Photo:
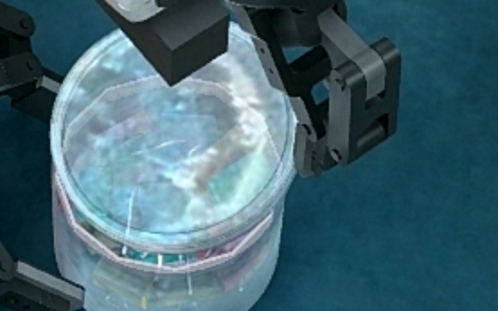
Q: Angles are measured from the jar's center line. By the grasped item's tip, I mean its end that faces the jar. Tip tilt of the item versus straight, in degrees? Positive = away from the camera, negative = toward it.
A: +8°

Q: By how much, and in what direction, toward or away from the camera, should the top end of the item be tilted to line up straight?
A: 8° away from the camera

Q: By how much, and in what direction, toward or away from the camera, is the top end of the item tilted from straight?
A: 8° toward the camera

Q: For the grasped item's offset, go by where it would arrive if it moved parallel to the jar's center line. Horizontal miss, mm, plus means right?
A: 3 mm

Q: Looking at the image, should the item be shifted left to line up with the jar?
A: Yes

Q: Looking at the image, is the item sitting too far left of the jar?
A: No

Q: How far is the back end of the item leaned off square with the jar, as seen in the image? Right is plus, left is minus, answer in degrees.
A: -8°

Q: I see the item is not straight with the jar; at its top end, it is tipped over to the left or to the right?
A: It is tipped to the left.

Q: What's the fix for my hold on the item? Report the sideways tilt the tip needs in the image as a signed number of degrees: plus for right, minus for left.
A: -8°

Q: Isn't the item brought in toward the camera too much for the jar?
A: No
